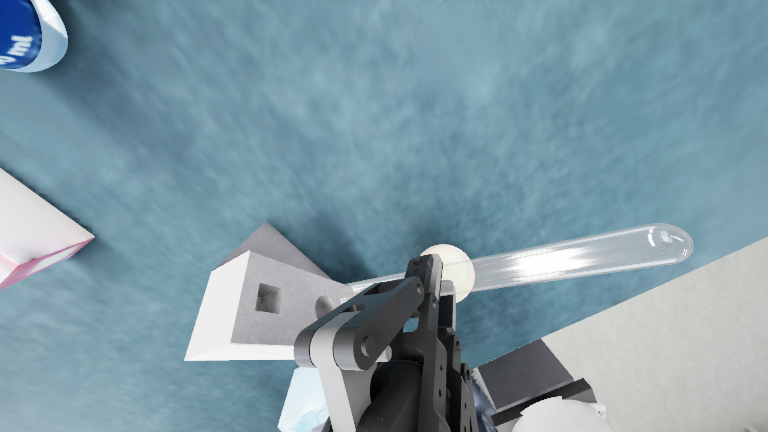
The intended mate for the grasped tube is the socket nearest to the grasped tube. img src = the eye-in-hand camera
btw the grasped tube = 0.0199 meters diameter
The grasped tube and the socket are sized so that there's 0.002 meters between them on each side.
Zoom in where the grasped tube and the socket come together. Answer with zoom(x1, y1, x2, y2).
zoom(270, 280, 370, 380)
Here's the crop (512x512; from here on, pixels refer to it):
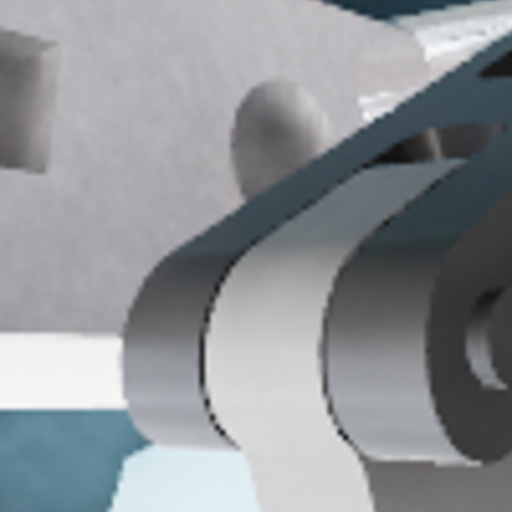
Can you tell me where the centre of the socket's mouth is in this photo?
[287, 155]
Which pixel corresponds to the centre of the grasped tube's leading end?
[395, 83]
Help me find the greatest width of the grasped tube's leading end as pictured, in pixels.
128 px
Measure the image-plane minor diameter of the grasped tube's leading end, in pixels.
77 px
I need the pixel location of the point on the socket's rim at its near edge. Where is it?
[234, 175]
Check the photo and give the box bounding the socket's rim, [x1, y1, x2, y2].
[231, 78, 338, 237]
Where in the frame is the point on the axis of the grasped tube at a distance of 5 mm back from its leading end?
[420, 78]
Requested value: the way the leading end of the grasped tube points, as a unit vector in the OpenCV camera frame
[-0.86, 0.28, 0.43]
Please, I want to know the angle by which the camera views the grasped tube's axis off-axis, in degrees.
52°
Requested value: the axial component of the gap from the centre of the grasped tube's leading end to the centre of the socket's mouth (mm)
14.1 mm
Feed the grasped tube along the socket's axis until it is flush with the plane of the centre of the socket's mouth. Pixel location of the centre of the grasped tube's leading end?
[329, 107]
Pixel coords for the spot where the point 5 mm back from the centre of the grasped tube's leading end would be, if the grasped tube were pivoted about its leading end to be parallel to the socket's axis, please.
[420, 74]
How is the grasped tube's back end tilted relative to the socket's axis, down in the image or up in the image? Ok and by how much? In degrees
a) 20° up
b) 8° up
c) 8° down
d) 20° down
c
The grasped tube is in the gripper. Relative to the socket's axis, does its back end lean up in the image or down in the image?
Down
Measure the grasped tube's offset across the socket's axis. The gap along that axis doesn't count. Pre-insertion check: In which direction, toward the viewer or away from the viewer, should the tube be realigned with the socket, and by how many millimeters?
Toward the viewer, 12.8 mm
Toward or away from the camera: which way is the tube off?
Away from the camera
